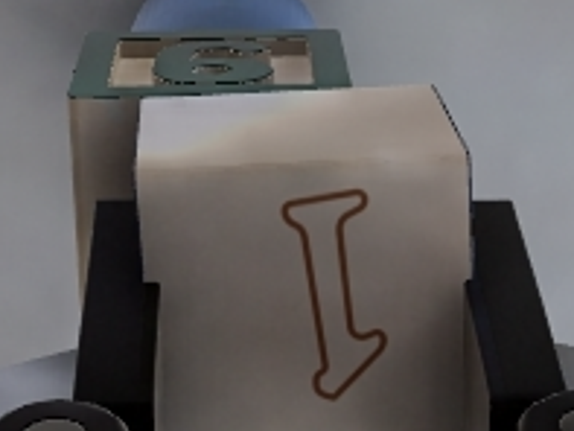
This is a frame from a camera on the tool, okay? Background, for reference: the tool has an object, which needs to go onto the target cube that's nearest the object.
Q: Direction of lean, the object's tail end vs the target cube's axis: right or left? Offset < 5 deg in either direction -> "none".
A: none
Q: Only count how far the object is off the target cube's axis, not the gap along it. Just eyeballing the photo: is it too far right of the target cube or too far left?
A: It's too far right.
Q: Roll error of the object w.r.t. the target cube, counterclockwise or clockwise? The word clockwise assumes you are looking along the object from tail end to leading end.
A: Counterclockwise
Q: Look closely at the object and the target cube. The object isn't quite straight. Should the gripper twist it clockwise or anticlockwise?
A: clockwise
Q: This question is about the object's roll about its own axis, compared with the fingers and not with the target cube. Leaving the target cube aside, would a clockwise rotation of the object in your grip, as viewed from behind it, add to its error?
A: No
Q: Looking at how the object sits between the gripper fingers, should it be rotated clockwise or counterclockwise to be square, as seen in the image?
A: Clockwise
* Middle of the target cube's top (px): (215, 231)
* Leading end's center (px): (295, 227)
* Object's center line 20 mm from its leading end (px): (302, 287)
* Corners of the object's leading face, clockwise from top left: (139, 95), (433, 81), (442, 351), (161, 369)
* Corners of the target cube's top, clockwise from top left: (65, 94), (353, 90), (355, 360), (81, 367)
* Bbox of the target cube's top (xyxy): [65, 90, 355, 367]
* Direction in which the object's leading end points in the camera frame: [-0.13, -0.32, 0.94]
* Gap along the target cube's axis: 2.0 mm
